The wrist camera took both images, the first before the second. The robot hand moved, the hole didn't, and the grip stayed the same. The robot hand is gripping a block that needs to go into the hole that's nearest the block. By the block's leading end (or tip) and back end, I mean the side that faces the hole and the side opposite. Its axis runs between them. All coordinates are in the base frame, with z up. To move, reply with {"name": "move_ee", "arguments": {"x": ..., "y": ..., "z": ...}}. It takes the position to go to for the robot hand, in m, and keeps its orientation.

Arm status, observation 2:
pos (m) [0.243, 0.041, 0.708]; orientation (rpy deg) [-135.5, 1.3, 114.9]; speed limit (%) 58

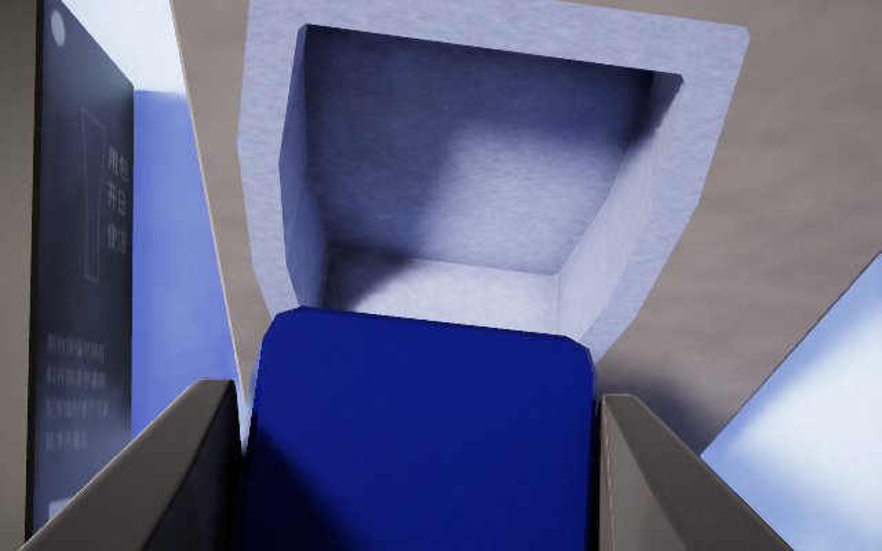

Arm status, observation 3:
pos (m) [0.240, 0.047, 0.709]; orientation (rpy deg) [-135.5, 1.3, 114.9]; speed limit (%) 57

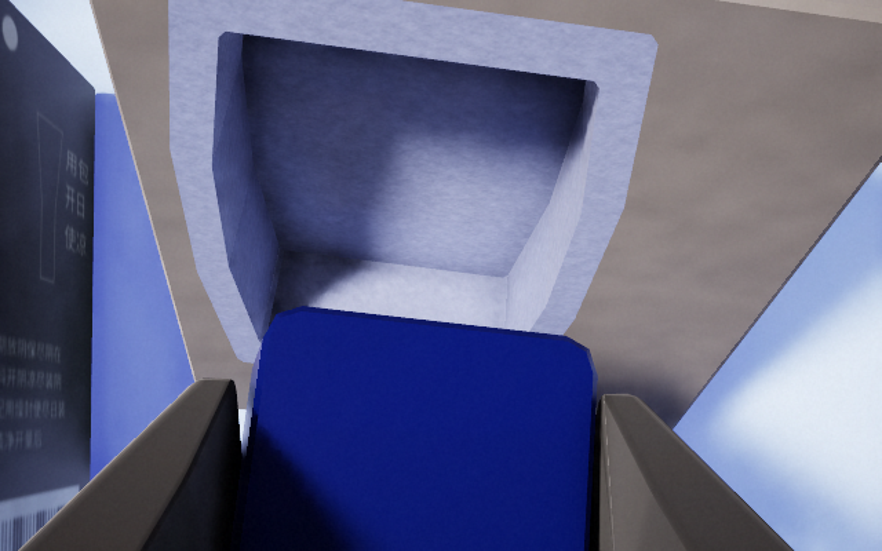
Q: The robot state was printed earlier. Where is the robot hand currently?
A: [0.240, 0.047, 0.709]
